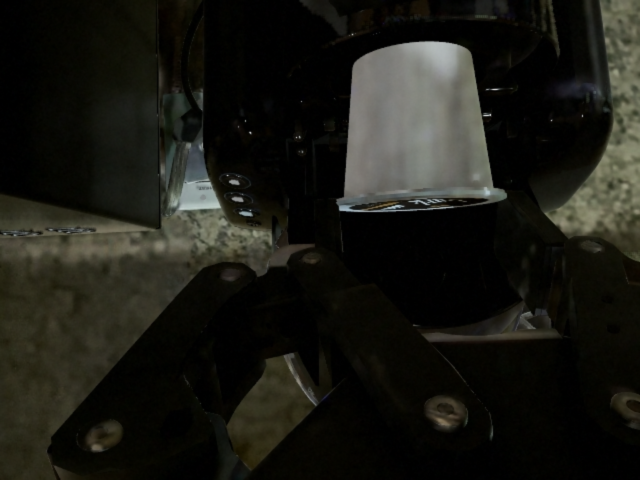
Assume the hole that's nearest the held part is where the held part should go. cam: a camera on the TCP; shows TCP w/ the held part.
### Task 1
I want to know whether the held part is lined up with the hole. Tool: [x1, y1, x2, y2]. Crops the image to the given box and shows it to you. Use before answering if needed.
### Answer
[220, 0, 560, 340]
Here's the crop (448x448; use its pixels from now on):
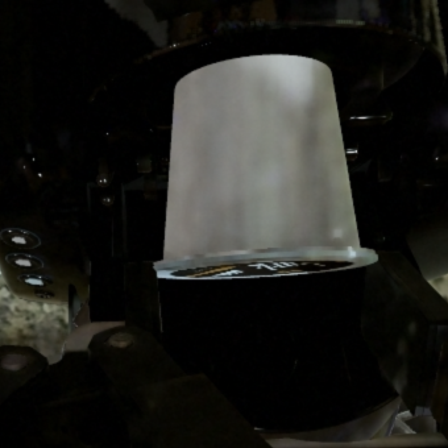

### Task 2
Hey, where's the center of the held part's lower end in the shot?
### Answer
[251, 84]

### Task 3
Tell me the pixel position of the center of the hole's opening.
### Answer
[260, 109]

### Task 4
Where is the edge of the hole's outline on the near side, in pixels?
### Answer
[259, 75]

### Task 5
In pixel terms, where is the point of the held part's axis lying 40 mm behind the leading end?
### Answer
[259, 256]

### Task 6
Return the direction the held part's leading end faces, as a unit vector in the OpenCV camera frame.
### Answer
[-0.05, -1.00, 0.02]

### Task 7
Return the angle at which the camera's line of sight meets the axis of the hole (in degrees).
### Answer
70.5°

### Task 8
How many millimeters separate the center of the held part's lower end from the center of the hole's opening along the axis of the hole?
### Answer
4.3 mm

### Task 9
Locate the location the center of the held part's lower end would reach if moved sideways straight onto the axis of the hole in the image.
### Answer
[261, 125]

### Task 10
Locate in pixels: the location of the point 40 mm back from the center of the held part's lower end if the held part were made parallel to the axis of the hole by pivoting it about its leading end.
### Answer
[262, 254]

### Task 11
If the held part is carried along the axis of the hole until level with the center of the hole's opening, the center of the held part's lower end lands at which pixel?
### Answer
[250, 66]

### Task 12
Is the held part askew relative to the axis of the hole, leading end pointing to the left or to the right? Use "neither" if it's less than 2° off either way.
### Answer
neither

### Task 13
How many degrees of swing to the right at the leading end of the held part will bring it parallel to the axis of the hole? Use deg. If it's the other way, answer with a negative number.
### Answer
-0.9

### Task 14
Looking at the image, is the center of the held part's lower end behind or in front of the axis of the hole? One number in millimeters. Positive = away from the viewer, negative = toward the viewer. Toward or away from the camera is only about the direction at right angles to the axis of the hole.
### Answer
-29.5

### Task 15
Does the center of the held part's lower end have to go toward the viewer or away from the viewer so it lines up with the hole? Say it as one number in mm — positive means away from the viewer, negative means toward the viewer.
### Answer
29.5

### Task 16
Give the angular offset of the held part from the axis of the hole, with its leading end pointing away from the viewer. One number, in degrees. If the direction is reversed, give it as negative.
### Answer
-3.0

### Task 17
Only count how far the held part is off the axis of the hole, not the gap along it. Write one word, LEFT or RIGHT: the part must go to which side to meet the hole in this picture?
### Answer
RIGHT

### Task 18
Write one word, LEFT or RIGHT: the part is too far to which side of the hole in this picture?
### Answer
LEFT
